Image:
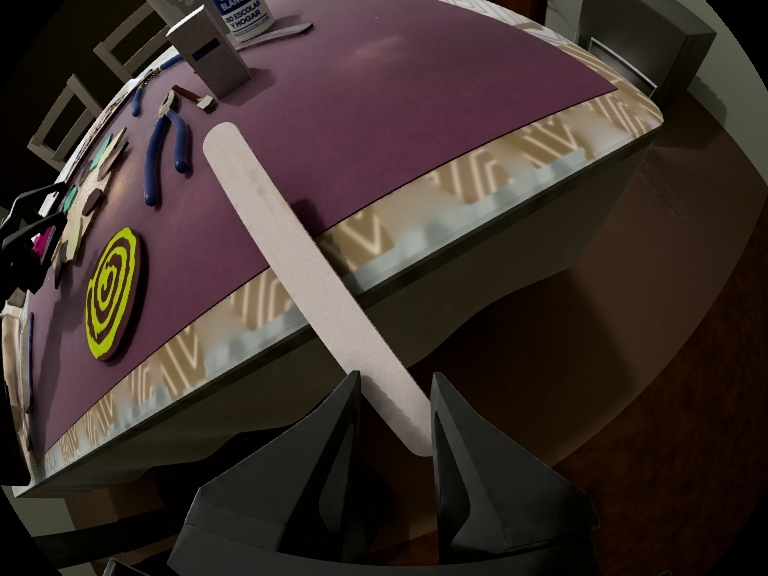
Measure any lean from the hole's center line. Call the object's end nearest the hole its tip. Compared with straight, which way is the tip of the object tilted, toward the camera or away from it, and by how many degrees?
Toward the camera, 14.1°
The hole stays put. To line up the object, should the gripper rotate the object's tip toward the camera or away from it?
Rotate the tip 14.1° away from the camera.
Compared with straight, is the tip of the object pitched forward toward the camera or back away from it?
The tip is pitched forward toward the camera.
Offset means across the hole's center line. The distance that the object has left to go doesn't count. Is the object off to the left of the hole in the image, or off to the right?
It's off to the right.
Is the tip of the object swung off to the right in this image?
No.
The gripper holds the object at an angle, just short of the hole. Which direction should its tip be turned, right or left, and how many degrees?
Right, 17.6 degrees
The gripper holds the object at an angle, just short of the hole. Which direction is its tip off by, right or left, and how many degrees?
Left, 17.6 degrees
